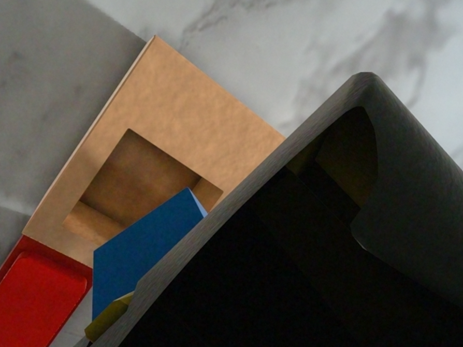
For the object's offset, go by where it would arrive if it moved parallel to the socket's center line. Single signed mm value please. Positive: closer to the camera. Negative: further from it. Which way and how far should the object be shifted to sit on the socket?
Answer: 11.0

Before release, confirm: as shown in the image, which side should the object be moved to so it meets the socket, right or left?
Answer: Left

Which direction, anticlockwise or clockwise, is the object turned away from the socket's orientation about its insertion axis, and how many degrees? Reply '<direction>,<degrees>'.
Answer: clockwise,20

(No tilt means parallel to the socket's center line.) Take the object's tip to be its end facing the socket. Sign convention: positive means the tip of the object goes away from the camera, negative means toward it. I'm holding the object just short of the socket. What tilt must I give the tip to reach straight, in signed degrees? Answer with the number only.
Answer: 7

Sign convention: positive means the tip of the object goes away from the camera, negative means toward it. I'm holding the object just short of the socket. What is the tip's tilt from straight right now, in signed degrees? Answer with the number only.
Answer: -7
